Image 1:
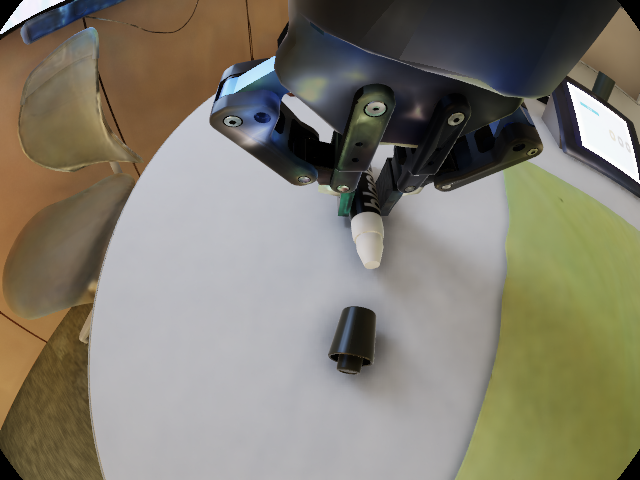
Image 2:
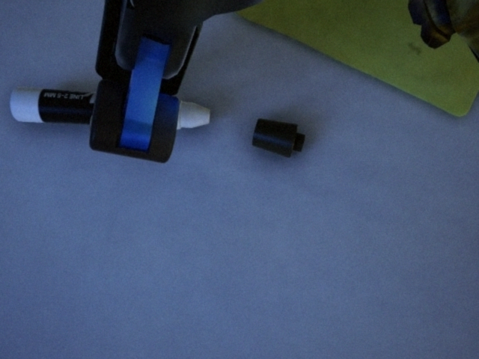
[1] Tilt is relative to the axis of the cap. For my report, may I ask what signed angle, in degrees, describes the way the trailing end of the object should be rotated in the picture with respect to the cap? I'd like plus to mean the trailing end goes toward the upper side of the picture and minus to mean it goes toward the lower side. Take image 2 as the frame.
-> +10°
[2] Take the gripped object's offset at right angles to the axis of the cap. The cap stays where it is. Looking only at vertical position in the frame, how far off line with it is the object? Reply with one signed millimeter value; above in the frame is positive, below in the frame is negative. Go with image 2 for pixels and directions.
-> +2.5 mm
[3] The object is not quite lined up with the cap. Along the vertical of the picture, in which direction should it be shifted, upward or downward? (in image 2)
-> Downward
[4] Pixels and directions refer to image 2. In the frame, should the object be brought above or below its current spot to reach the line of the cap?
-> Below
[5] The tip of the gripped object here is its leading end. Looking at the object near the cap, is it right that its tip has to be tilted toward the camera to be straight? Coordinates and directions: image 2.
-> Yes
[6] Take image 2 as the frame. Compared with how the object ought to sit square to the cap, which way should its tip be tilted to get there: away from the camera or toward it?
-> Toward it
